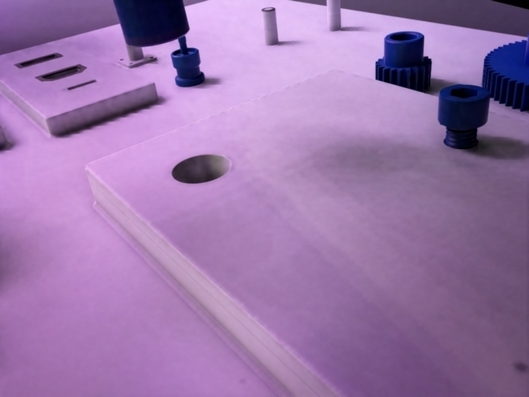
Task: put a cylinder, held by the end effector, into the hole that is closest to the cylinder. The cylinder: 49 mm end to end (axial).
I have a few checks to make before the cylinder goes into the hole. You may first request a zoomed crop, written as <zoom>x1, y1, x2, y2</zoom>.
<zoom>20, 0, 340, 320</zoom>
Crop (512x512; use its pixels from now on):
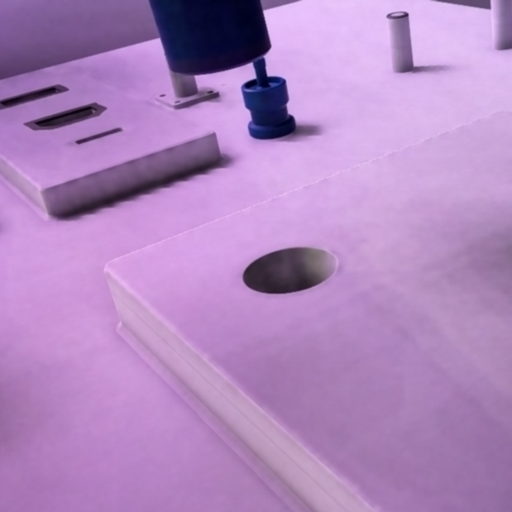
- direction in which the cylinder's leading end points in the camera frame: [0.17, 0.84, 0.52]
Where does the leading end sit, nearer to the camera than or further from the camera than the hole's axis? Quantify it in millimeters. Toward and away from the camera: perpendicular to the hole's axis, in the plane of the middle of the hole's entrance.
nearer, 1 mm
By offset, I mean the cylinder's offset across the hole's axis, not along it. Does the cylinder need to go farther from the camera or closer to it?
Farther from the camera, by 1 mm.
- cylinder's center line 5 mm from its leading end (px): (212,26)
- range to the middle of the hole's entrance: 15.3 cm
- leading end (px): (221,59)
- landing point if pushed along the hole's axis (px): (268,277)
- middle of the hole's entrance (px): (290,268)
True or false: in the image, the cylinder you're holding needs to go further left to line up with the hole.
False
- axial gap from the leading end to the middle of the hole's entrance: 38 mm
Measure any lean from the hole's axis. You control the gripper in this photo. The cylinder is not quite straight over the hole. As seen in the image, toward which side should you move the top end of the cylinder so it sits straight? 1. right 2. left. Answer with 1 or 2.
1
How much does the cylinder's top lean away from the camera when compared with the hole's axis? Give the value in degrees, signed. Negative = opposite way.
1
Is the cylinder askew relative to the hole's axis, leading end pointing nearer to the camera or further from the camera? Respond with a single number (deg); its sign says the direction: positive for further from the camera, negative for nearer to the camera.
-1
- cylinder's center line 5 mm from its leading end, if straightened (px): (214,26)
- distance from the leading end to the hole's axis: 4 mm
